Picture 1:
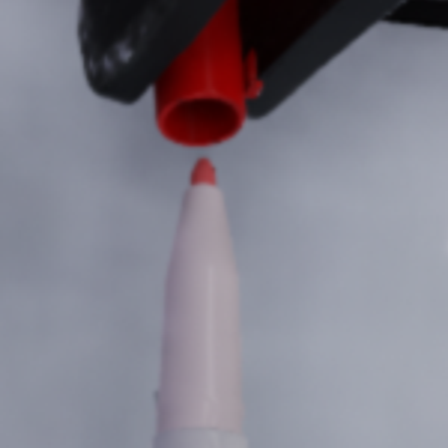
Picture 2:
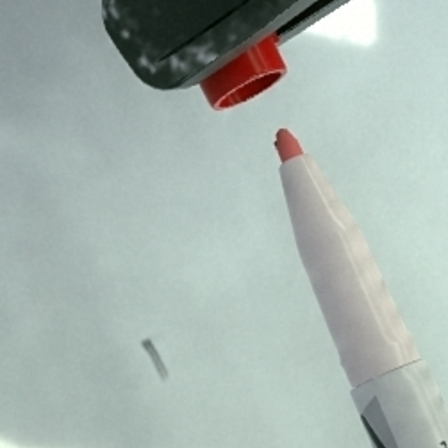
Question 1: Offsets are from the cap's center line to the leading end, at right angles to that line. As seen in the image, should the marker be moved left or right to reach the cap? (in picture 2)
Left
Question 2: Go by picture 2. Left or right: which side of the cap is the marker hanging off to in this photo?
right
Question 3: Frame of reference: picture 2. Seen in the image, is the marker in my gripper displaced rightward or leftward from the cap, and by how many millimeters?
Rightward, 1.1 mm
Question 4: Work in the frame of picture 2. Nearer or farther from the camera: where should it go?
farther
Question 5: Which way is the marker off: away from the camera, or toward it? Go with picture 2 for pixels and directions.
toward
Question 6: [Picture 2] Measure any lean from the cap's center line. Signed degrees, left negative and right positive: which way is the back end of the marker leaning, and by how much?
-4°
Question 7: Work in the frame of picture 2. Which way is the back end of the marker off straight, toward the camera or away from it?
Toward the camera, by 3°.
